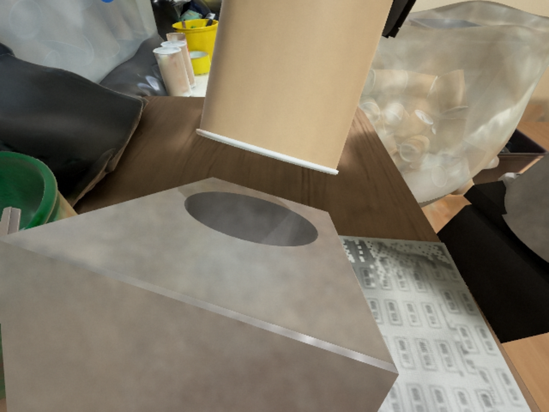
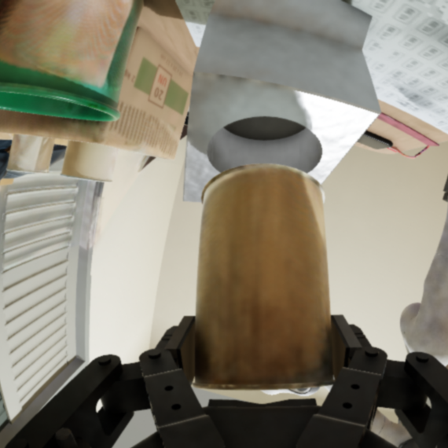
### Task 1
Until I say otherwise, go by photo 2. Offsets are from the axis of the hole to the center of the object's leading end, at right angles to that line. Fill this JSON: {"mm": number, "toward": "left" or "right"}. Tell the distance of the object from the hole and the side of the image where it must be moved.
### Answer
{"mm": 0.8, "toward": "right"}
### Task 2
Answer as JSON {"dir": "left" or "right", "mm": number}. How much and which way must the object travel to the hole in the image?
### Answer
{"dir": "right", "mm": 0.8}
